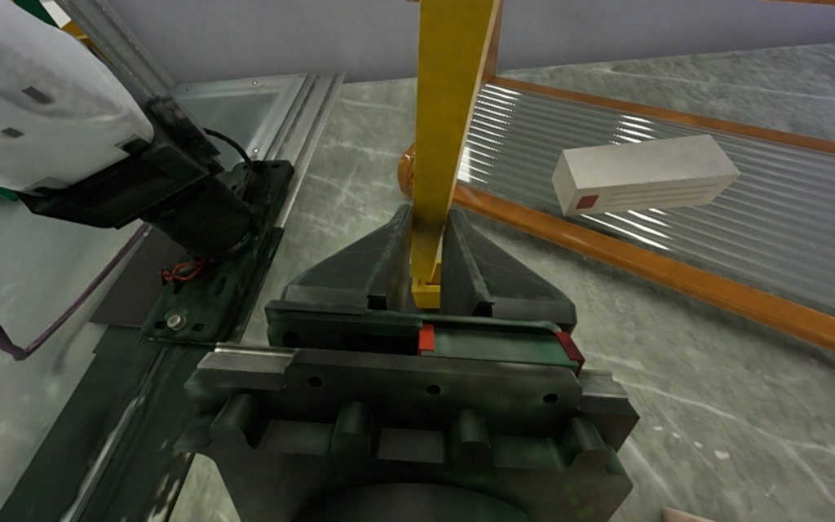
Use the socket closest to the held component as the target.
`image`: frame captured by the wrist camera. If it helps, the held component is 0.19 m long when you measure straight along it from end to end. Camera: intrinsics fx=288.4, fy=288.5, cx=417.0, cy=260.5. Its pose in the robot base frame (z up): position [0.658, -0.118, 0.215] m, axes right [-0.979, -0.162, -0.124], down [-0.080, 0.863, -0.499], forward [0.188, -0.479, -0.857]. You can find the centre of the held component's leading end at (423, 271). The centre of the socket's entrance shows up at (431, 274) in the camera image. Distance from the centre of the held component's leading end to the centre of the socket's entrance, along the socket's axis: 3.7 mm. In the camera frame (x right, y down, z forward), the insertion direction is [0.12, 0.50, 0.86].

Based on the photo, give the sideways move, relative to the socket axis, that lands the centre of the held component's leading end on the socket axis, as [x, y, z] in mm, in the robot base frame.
[-5.4, -0.4, 0.0]
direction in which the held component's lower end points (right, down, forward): [-0.04, 0.41, 0.91]
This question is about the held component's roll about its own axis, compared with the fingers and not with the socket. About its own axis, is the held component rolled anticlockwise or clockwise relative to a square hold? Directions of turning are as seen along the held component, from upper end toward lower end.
clockwise
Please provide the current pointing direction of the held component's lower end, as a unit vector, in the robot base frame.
[0.17, -0.08, -0.98]
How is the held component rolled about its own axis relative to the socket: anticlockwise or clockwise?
clockwise
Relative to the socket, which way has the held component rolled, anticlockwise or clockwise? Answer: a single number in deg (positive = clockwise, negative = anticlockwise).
+15
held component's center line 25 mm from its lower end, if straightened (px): (418, 252)
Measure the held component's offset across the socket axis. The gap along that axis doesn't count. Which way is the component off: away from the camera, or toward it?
away
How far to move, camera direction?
1.3 mm toward the camera.
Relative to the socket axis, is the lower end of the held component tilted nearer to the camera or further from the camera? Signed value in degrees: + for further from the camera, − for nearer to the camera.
+8
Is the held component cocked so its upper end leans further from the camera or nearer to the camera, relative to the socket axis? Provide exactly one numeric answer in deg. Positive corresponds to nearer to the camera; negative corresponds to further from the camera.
+8
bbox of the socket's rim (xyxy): [418, 263, 444, 285]
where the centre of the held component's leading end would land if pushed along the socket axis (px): (423, 274)
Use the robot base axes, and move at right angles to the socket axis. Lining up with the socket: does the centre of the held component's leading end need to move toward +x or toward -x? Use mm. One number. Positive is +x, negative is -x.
-5.4
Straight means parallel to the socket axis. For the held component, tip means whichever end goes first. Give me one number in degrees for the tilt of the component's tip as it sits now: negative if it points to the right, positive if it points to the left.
+8°
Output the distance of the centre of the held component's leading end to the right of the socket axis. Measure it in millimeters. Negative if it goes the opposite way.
-5.3
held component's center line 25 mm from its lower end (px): (425, 255)
